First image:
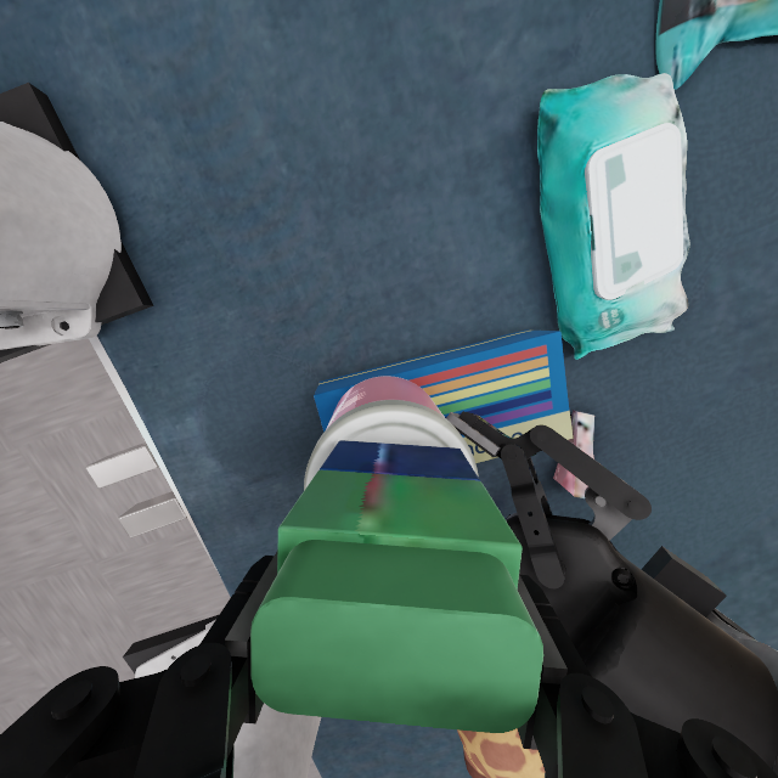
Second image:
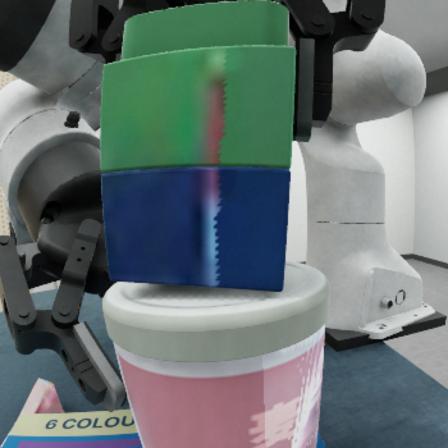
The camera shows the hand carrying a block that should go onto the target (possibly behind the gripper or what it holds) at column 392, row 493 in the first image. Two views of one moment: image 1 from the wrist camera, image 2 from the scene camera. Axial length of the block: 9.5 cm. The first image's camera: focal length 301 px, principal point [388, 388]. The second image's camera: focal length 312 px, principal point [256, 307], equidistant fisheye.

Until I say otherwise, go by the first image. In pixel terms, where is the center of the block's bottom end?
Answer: [395, 501]

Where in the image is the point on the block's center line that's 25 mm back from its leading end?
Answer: [395, 530]

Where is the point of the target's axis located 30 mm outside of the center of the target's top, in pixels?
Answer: [396, 530]

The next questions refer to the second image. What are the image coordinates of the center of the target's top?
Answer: [214, 277]

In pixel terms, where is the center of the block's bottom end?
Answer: [210, 260]

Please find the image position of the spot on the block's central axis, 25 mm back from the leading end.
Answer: [210, 200]

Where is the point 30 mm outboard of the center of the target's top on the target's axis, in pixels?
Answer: [209, 204]

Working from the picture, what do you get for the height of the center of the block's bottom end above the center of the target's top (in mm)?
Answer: 6.8

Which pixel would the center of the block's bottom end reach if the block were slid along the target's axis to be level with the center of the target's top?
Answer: [211, 276]

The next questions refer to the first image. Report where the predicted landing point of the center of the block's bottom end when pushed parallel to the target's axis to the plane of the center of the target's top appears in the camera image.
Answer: [395, 494]

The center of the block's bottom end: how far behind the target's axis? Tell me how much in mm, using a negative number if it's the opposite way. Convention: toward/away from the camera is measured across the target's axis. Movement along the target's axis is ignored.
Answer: 0.7

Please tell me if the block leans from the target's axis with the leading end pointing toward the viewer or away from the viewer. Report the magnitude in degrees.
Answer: 5.7 deg away

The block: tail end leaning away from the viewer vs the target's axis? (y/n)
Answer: No

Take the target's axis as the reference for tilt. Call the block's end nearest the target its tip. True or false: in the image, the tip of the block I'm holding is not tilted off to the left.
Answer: True

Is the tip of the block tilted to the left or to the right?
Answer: The tip is tilted to the right.

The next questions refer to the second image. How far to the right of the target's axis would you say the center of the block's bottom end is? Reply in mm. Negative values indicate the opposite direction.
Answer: -1.1

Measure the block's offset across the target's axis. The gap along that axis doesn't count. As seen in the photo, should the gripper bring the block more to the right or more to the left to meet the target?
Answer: It should bring it more to the right.
